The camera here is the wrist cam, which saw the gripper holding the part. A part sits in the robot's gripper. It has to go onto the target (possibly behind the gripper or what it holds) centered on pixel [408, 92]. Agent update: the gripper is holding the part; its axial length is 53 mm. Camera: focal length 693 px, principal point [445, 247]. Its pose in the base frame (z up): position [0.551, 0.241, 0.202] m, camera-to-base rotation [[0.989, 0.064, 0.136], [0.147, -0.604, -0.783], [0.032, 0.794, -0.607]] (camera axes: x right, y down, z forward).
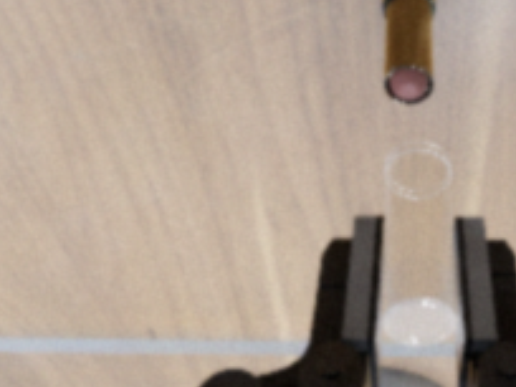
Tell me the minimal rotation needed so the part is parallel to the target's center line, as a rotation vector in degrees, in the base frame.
[4, 1, 0]

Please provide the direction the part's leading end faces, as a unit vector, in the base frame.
[0.01, -0.08, -1.00]

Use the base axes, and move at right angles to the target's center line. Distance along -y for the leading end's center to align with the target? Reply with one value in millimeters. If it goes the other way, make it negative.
+0.4

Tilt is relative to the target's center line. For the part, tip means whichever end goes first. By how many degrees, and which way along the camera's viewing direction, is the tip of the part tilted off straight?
4° away from the camera

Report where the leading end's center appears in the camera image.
[417, 167]

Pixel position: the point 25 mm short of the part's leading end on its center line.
[418, 234]

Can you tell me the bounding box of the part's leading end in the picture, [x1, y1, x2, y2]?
[384, 141, 450, 191]

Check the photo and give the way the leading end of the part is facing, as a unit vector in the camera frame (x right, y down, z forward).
[-0.03, -0.74, 0.67]

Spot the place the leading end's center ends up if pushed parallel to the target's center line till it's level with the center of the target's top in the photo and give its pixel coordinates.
[416, 91]

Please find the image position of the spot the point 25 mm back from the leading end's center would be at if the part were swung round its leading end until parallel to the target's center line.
[418, 239]
